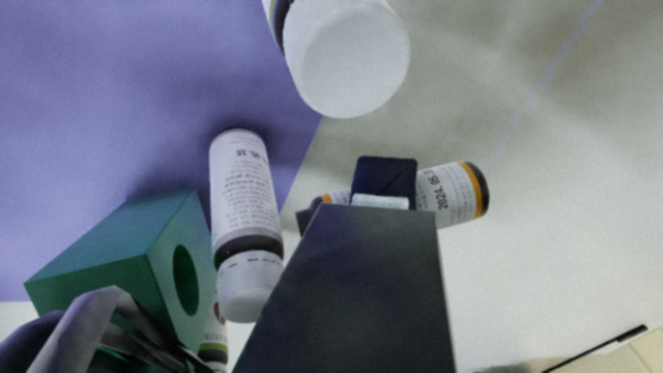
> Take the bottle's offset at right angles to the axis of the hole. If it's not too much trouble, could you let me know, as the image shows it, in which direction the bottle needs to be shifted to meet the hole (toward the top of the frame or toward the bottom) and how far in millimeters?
Toward the bottom of the frame, 6.4 mm
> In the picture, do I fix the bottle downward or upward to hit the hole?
Fix it downward in the picture.
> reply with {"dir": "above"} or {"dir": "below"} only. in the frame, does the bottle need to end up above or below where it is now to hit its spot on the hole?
{"dir": "below"}
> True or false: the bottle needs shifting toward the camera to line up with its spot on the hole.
False
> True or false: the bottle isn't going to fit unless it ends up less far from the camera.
False
